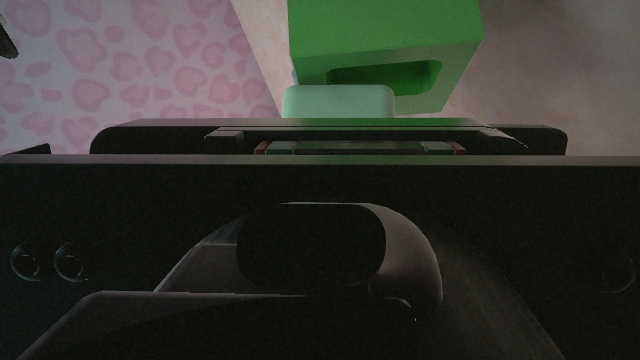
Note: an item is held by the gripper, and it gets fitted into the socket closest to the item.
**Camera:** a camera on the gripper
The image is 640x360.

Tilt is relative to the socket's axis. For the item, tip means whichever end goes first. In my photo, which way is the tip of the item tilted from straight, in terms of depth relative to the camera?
Away from the camera
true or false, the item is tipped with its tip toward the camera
false
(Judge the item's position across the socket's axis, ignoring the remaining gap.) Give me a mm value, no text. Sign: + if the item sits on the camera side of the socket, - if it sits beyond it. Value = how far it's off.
-3.6
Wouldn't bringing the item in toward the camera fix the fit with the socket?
Yes
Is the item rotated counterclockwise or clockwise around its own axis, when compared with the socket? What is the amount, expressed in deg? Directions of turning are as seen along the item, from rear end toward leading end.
1.3° clockwise
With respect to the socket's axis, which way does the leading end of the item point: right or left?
right
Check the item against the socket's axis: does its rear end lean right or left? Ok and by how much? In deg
4.0° left
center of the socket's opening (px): [380, 82]
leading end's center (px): [338, 100]
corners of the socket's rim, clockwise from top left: [323, 69], [445, 58], [429, 93], [327, 102]
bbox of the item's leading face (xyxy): [283, 81, 394, 116]
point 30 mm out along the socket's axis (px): [388, 158]
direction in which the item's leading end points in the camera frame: [0.03, -0.94, 0.33]
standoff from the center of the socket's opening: 3.8 mm
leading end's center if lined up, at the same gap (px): [381, 91]
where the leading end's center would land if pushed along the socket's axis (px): [337, 91]
